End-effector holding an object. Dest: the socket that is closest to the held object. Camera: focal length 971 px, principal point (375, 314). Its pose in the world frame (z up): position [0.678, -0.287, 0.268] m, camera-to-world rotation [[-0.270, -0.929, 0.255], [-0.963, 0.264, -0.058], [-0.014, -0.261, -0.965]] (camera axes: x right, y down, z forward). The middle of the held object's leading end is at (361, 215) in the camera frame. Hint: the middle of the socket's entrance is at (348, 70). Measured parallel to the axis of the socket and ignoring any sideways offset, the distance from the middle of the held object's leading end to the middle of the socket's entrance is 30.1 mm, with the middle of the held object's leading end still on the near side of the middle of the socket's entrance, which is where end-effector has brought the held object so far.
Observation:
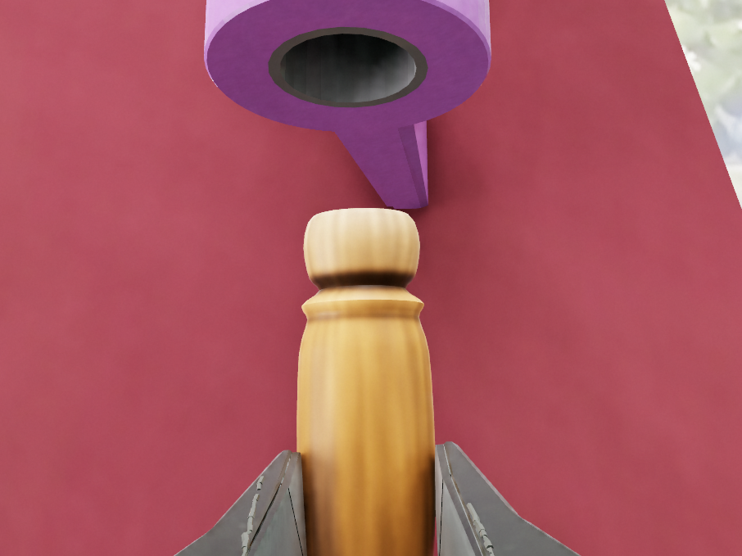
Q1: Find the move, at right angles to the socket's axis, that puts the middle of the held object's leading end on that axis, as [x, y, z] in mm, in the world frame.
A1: [0.7, 2.4, -8.1]

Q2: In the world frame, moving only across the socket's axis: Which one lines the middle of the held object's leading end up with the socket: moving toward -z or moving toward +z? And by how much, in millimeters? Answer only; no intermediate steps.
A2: 8.1 mm -z

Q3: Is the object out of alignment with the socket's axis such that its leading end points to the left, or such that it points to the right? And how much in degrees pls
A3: 1 deg left

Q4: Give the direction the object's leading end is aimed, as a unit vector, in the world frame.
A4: [0.95, -0.25, 0.17]

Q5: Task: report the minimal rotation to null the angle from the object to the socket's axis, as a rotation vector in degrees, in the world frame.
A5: [3, 10, -1]

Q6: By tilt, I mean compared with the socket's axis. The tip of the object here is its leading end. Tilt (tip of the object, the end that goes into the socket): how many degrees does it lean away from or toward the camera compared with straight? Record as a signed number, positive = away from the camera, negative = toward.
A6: -10°

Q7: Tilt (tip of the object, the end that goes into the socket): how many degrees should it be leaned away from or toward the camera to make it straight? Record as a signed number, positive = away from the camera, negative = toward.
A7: 10°

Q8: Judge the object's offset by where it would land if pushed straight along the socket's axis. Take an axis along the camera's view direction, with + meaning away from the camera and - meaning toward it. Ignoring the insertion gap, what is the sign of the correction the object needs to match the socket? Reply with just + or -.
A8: +
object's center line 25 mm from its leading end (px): (363, 372)
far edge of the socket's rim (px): (348, 102)
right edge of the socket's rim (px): (416, 70)
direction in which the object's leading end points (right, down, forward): [-0.02, -1.00, 0.09]
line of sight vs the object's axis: 79 deg
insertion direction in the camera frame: [0.00, -0.97, 0.26]
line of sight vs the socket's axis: 61 deg
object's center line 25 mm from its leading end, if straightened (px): (361, 369)
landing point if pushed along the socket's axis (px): (360, 45)
